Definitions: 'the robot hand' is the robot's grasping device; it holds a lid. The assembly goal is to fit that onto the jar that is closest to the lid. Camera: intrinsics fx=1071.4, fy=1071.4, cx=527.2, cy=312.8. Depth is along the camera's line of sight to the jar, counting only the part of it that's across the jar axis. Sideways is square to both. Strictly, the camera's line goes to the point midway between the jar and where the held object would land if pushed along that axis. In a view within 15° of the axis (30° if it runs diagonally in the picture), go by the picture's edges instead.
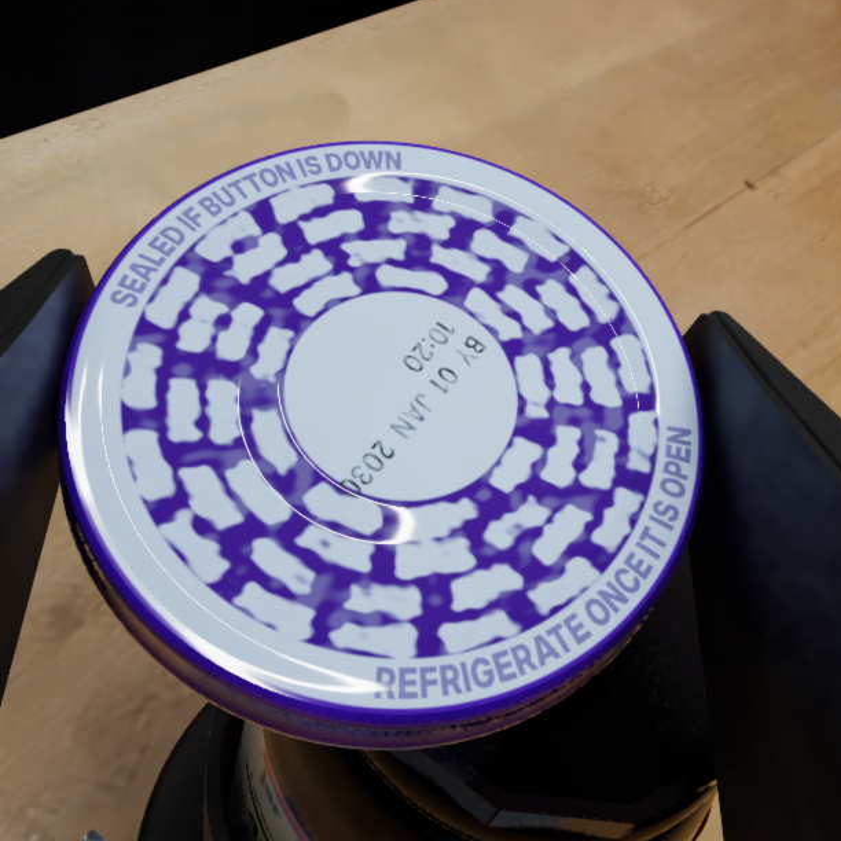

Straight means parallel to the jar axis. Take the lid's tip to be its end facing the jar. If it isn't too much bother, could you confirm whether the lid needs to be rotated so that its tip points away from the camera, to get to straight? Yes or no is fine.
No

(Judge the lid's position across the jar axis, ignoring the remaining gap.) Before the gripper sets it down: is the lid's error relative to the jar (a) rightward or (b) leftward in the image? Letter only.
b

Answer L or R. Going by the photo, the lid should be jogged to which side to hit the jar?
R

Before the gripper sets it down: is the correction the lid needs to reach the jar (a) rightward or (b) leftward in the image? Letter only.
a
